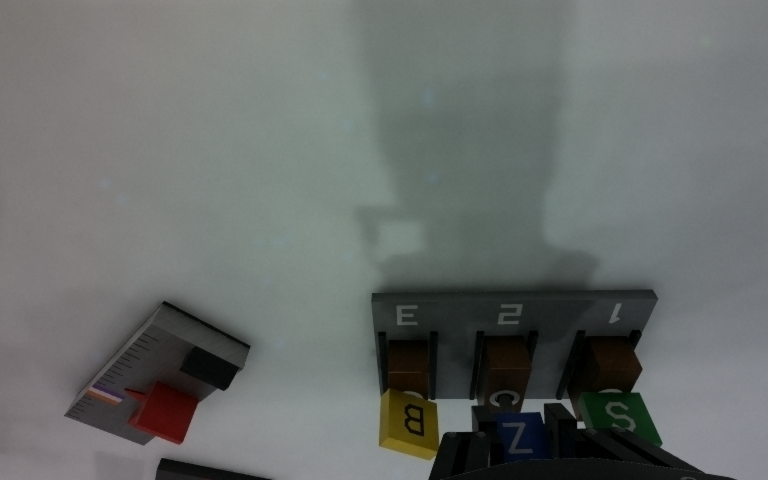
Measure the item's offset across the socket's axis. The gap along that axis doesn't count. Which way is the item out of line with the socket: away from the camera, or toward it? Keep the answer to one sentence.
It is out of line toward the camera.

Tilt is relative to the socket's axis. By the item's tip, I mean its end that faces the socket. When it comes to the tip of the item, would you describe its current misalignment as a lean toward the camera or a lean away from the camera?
Away

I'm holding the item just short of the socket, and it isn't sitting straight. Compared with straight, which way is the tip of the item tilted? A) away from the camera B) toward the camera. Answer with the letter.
A

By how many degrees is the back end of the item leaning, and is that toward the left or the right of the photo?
3°, toward the right.
